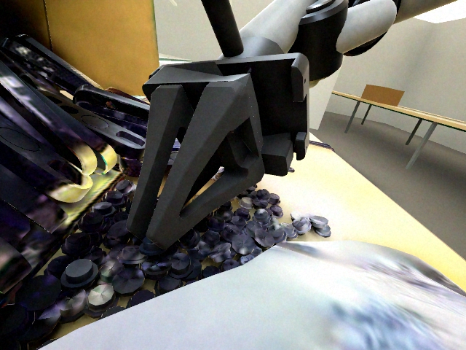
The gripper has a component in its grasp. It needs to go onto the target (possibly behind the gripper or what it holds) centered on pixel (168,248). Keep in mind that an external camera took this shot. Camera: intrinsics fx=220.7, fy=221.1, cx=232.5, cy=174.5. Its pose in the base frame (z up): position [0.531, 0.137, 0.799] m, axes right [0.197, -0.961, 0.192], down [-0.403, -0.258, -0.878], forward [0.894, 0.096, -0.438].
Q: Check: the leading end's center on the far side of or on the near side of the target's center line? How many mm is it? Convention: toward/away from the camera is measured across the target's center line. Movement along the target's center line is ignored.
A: Near side, 5.3 mm

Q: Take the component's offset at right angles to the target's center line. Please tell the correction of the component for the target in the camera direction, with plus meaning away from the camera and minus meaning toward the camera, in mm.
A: +5.3 mm

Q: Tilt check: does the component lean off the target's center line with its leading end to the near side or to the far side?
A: Near side

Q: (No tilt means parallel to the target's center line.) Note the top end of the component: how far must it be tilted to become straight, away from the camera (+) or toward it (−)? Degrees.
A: -17°

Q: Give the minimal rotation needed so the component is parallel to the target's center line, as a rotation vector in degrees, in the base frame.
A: [10, -14, 0]

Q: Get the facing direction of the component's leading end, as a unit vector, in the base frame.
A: [-0.24, -0.17, -0.96]

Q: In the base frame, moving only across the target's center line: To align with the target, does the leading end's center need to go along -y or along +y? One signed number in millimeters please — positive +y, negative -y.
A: -4.4

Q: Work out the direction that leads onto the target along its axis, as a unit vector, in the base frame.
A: [0.00, 0.00, -1.00]
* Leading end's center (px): (153, 248)
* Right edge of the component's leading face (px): (167, 247)
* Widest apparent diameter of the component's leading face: 29 px
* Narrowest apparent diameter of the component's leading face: 14 px
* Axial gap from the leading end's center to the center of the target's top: 5.9 mm
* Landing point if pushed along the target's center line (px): (153, 257)
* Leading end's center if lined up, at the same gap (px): (169, 240)
